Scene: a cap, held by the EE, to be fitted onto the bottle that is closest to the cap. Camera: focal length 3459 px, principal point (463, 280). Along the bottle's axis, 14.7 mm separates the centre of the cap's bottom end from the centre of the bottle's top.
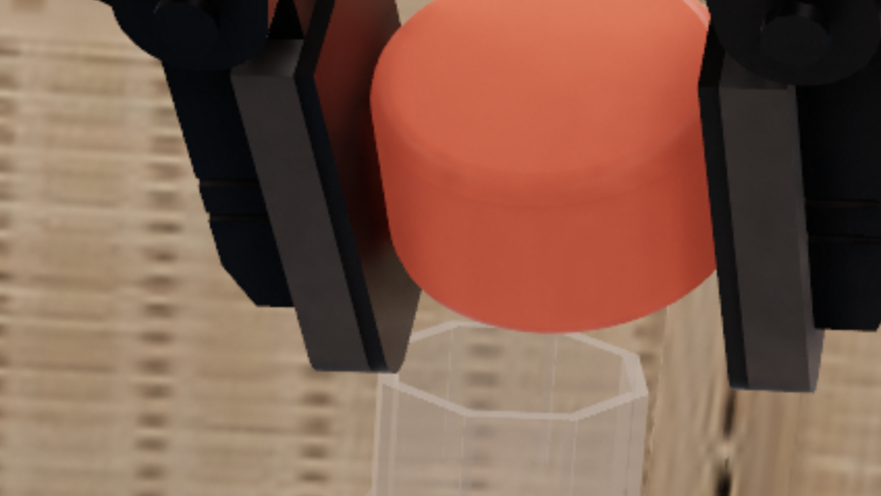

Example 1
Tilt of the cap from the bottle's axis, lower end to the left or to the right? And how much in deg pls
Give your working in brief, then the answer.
Lower end at (568, 220)
10 mm back along its center line: (558, 128)
If it were straight, that would be at (577, 105)
The difference has a component of 17.6 px to the left
At about 12.31 px/mm, that's 17.6 / 12.31 = 1.4 mm
Its back end leans asin(1.4 / 10) = 8° that way, so its lower end points to the right
Answer: right, 8°
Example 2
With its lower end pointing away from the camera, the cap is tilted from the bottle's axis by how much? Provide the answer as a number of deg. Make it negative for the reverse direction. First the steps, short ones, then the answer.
If it were straight, the cap would be seen about 72° from end-on
It's seen about 48° from end-on
Its back end leans 72 - 48 = 24° nearer to the camera, so its lower end points further from the camera
Answer: +24
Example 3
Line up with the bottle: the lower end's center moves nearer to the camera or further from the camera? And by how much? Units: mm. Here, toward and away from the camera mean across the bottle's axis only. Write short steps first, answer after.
Lower end at (568, 220), bottle at (513, 368)
Gap along the axis ≈ 14.7 mm
Pushed straight on, it lands at (554, 385)
Its miss has a component of 14.3 px nearer to the camera
Scale that way ≈ 4.22 px/mm
Offset = 14.3 / 4.22 = 3.4 mm
Answer: further, 3.4 mm
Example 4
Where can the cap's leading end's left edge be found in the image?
(393, 225)
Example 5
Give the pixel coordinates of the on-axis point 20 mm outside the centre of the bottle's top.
(530, 144)
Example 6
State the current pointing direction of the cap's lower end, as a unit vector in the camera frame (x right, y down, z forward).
[0.10, 0.73, 0.67]
